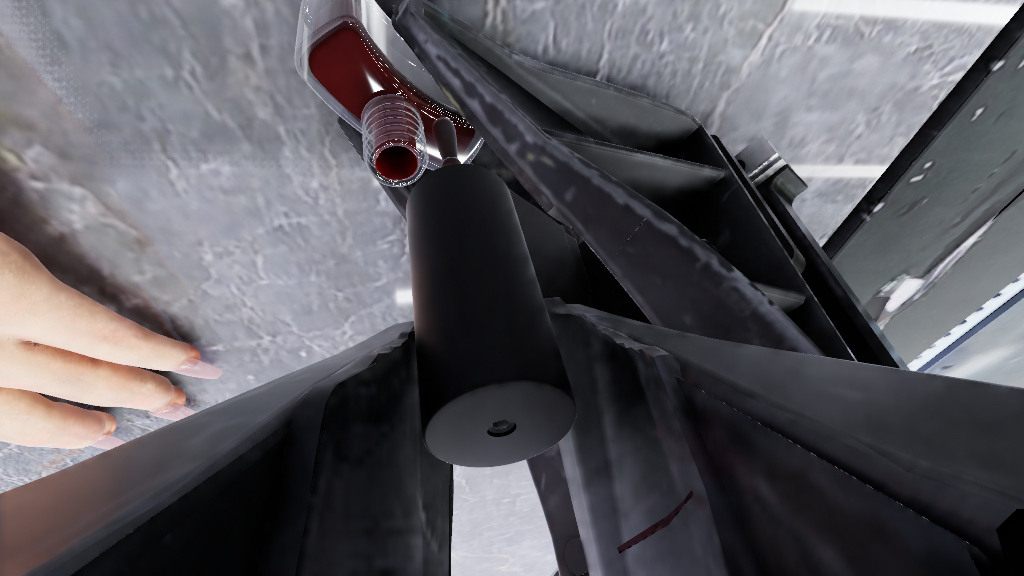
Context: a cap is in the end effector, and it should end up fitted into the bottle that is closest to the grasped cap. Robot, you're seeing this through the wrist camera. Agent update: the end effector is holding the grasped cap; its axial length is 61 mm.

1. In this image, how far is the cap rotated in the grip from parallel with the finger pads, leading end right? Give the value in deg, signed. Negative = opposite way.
-4
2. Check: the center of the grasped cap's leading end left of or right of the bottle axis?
right
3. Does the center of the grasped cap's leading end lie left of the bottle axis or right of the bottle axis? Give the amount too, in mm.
9 mm right
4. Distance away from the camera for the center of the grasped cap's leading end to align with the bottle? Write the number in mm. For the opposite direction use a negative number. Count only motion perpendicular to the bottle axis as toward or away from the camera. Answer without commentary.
8
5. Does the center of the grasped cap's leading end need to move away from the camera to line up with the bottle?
yes
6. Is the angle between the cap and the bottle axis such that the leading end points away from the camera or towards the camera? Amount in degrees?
6 deg away
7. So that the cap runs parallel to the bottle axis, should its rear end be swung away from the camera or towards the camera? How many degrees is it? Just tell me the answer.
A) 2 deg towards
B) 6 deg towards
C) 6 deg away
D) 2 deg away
C
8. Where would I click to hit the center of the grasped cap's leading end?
[442, 125]
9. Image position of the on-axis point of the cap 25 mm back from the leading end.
[458, 209]
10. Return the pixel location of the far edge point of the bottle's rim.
[399, 179]
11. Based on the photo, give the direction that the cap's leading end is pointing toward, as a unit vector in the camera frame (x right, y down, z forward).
[-0.18, -0.69, 0.70]
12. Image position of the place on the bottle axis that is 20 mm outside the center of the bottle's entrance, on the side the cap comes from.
[401, 240]
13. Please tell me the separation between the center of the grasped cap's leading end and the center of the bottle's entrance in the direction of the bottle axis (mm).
1
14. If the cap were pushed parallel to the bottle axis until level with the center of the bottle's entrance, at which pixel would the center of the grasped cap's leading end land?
[442, 123]
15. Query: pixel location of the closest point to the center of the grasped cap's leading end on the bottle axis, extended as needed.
[397, 166]
